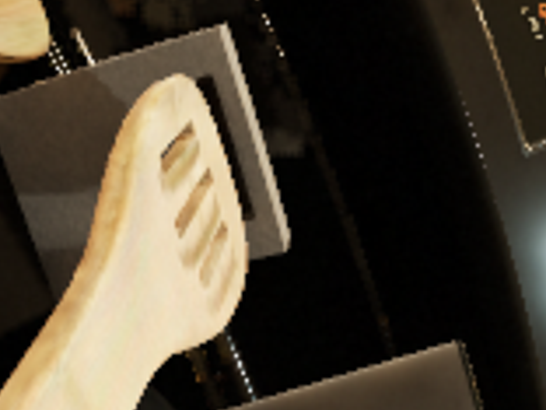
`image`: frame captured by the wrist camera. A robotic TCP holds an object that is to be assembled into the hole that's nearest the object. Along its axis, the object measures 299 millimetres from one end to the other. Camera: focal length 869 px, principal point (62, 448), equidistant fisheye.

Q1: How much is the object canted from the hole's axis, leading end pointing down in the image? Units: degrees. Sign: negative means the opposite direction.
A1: -4.4
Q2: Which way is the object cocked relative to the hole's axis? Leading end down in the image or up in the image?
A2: Up
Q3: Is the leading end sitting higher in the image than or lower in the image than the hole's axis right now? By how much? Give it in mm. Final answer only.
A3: 2.4 mm higher
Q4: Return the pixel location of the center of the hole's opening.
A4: (219, 151)
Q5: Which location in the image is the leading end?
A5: (215, 155)
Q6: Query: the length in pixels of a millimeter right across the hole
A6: 3.3
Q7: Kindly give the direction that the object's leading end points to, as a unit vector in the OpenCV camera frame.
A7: [0.28, -0.55, 0.78]
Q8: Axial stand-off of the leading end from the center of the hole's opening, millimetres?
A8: Hard to tell from nearly end-on: probably 1 to 29 mm. A side view would settle it.
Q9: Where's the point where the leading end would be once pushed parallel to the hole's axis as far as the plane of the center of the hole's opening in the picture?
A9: (223, 143)
